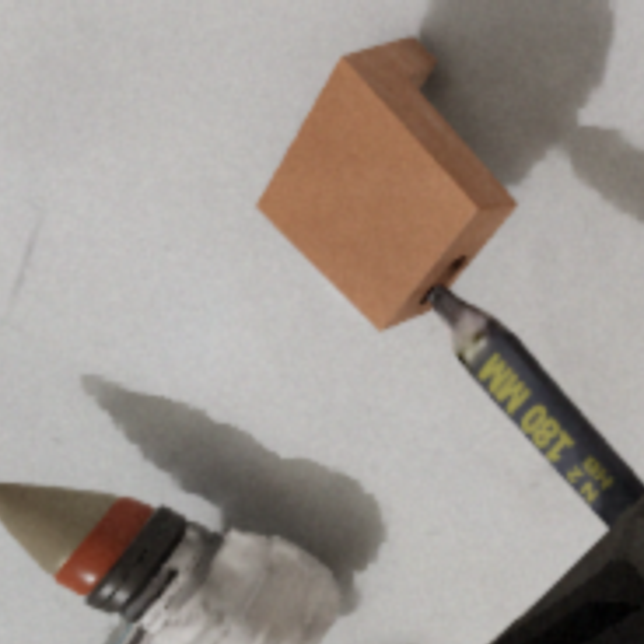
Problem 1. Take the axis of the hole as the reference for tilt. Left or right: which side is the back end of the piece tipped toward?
Left
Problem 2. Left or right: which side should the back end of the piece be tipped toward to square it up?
Right
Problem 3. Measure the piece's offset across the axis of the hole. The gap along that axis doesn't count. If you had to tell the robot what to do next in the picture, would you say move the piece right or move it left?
I'd say move it right.
